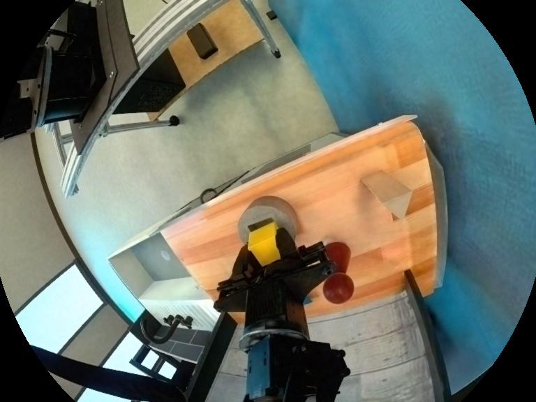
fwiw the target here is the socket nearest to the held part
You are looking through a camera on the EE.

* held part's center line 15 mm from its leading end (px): (268, 245)
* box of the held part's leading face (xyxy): [249, 220, 286, 252]
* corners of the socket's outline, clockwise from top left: (247, 226), (271, 217), (284, 240), (260, 247)
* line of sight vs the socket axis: 34 deg
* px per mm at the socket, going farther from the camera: 0.8
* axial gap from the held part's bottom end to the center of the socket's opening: 5.0 mm
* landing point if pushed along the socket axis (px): (269, 235)
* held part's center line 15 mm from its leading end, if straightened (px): (265, 245)
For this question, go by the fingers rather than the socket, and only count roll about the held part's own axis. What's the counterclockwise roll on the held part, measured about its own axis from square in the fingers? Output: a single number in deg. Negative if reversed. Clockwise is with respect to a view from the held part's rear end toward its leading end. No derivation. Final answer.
0
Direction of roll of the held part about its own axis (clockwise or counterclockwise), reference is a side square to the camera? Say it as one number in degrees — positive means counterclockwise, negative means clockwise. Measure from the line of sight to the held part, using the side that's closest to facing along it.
26
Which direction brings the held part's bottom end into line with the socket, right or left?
left
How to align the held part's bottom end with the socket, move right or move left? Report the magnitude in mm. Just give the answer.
4.5 mm left
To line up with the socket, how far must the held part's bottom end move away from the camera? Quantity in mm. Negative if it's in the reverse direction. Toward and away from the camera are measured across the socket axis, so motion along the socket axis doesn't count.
-0.2
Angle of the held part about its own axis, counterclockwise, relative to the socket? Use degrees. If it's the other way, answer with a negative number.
0
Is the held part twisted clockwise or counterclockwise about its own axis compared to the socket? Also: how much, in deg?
0 deg
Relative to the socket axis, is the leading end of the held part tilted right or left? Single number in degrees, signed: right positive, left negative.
-12
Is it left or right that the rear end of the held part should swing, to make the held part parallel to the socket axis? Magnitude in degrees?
12 deg left
